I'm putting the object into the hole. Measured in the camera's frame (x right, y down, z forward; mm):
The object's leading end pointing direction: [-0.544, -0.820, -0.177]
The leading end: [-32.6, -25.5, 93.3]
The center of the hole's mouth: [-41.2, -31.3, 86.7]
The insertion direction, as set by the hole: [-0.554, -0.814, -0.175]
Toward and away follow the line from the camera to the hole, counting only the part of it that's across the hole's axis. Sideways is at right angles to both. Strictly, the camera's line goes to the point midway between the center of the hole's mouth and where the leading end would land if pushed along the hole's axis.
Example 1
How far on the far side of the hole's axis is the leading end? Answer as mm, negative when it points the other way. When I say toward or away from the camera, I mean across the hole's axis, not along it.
4.2

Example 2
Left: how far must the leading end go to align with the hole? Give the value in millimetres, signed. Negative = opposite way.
4.5

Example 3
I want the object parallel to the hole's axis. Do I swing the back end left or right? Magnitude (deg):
1 deg right

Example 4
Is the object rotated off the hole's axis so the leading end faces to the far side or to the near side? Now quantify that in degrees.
0 deg
